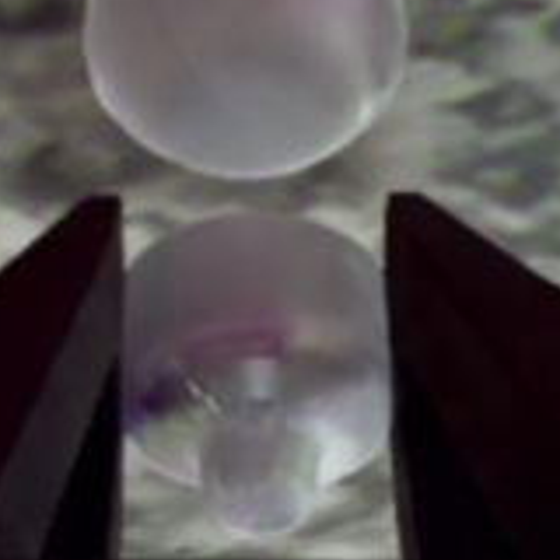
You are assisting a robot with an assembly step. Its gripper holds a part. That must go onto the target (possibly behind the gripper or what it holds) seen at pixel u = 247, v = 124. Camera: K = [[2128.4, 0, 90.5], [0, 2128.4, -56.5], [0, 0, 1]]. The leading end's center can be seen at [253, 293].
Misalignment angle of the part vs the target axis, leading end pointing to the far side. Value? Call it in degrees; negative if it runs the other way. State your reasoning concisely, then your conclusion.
If it were straight, the part would be seen about 54° from end-on
It's seen about 53° from end-on
Its back end leans 54 - 53 = 1° to the near side, so its leading end points to the far side
Answer: 1
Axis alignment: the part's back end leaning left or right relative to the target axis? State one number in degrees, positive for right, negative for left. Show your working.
Leading end at [253, 293]
20 mm back along its center line: [260, 502]
If it were straight, that would be at [259, 504]
The difference has a component of 0.6 px right
At about 13.0 px/mm, that's 0.6 / 13.0 = 0.0 mm
Its back end leans asin(0.0 / 20) = 0° that way
Answer: 0
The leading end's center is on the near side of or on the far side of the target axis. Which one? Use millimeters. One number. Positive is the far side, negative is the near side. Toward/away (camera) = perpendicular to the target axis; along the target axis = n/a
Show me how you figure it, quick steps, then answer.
Leading end at [253, 293], target at [247, 124]
Gap along the axis ≈ 17.2 mm
Pushed straight on, it lands at [247, 136]
Its miss has a component of 12.2 px to the far side
Scale that way ≈ 7.3 px/mm
Offset = 12.2 / 7.3 = 1.7 mm
Answer: 1.7
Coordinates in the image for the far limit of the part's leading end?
[255, 372]
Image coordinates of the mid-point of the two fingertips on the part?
[253, 260]
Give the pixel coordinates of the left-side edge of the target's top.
[151, 126]
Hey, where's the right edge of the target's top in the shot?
[344, 121]
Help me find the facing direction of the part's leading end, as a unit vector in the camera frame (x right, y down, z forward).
[0.03, -0.69, 0.72]
